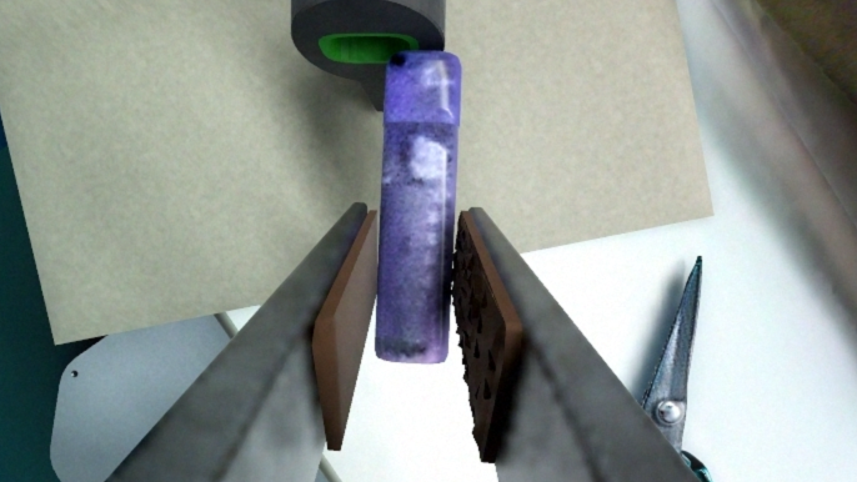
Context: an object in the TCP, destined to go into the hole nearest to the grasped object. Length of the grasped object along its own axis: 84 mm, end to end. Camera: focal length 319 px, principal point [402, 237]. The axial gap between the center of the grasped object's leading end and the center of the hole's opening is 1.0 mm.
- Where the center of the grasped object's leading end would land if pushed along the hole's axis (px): [424, 55]
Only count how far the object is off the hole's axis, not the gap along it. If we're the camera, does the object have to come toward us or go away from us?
toward us
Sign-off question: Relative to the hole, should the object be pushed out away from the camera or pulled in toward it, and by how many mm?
In toward the camera, 1.8 mm
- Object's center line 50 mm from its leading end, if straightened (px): [419, 238]
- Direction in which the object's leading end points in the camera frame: [0.04, -1.00, -0.03]
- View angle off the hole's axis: 62°
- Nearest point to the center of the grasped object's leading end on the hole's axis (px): [369, 53]
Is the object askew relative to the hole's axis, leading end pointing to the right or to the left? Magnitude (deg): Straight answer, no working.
Right, 1°
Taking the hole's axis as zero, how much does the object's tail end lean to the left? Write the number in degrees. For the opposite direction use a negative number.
1
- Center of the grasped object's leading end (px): [424, 58]
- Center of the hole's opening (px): [369, 49]
